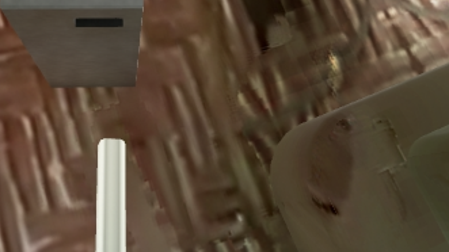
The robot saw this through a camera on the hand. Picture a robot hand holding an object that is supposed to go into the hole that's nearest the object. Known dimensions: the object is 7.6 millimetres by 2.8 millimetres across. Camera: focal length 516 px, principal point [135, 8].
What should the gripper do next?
Swing the object's back end 8° away from the viewer, pivoting on its leading end. Roll it 11° anticlockwise, as seen from its back end. Shift the object 3 mm to the left and 6 mm toward the viewer. Then push it straight in.

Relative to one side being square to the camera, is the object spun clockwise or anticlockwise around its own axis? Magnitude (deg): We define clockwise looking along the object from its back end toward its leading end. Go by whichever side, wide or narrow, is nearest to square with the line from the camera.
Clockwise, 9°

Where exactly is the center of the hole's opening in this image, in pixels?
[98, 22]

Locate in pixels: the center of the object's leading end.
[111, 140]

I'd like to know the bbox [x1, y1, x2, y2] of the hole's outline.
[72, 18, 122, 27]

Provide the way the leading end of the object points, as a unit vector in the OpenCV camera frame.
[-0.01, -0.87, 0.49]

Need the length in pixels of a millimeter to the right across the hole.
4.4

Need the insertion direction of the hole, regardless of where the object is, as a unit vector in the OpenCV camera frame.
[-0.01, -0.94, 0.35]

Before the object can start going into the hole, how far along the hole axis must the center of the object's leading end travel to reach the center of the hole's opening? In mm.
25 mm

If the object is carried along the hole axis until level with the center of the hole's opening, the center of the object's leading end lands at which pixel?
[112, 30]

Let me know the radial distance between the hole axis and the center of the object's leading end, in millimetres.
6 mm
